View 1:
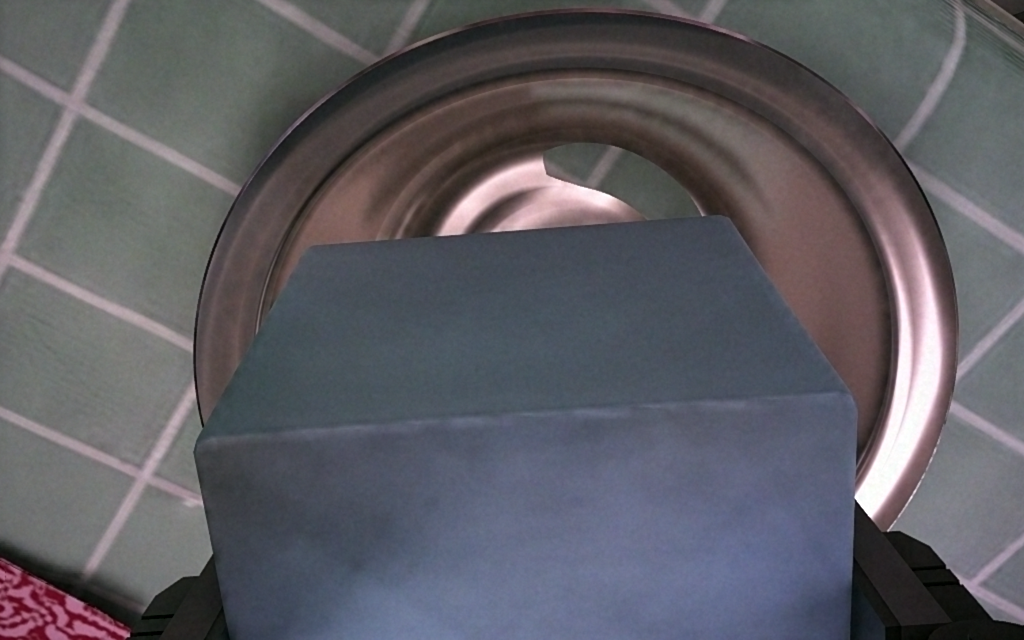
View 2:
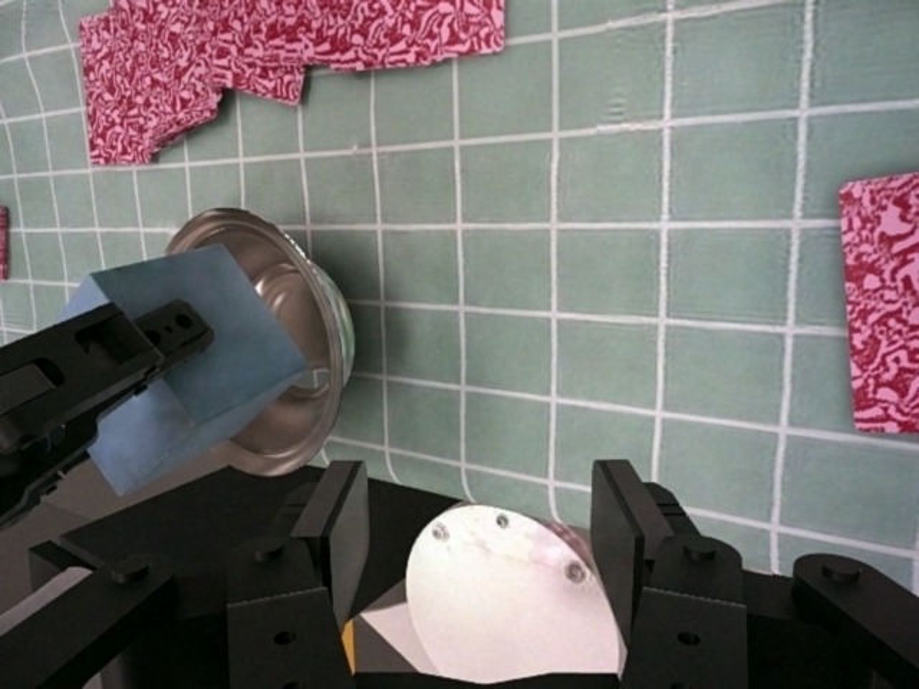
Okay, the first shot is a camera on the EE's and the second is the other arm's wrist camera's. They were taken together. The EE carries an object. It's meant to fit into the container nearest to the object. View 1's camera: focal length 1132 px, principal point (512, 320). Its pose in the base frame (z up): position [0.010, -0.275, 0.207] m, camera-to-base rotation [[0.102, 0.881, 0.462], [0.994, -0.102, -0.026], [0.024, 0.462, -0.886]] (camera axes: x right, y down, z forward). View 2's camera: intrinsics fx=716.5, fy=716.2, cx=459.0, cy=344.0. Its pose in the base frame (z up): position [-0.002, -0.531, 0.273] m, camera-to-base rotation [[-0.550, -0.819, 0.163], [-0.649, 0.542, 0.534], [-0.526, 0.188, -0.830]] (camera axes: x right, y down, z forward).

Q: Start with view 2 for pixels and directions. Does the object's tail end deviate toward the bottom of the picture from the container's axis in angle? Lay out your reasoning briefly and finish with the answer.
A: Leading end at (229, 342)
20 mm back along its center line: (197, 355)
If it were straight, that would be at (194, 351)
The difference has a component of 4.8 px toward the bottom of the picture
At about 2.21 px/mm, that's 4.8 / 2.21 = 2.2 mm
Its tail end leans asin(2.2 / 20) = 6° that way, so its leading end points toward the top of the picture
Answer: yes

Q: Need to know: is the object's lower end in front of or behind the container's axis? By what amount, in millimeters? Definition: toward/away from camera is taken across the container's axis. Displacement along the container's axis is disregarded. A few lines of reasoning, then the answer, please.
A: View 2: leading end at (229, 342), container at (238, 346)
View 1: leading end at (532, 430), container at (578, 394)
Let g be the gap along the axis, d the offset away from view 2's camera, and s the offset downward in view 2
s ≈ -2.7 mm
In view 2 it looks 3.6 mm out along the axis: 0.77 g + 0.64 d = 3.6
In view 1 it looks -8.5 mm across the axis (right is positive): 0.89 d + 0.46 s = -8.5
Solving: g = 11.5 mm, d = -8.2 mm
Answer: 8.2 mm in front

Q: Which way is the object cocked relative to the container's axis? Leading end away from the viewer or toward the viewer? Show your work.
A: Leading end at (229, 342)
20 mm back along its center line: (197, 355)
If it were straight, that would be at (194, 351)
The difference has a component of 1.5 px toward the viewer
At about 1.39 px/mm, that's 1.5 / 1.39 = 1.1 mm
Its tail end leans asin(1.1 / 20) = 3° that way, so its leading end points away from the viewer
Answer: away

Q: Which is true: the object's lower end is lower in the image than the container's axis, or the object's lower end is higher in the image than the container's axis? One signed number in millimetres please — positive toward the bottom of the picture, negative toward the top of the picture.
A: -2.7
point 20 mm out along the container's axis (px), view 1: (588, 459)
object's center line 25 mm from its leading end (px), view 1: (537, 506)
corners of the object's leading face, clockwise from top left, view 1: (300, 244), (735, 211), (737, 595), (355, 621)
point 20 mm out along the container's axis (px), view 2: (205, 354)
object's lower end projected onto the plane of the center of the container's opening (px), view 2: (248, 338)
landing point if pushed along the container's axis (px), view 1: (530, 395)
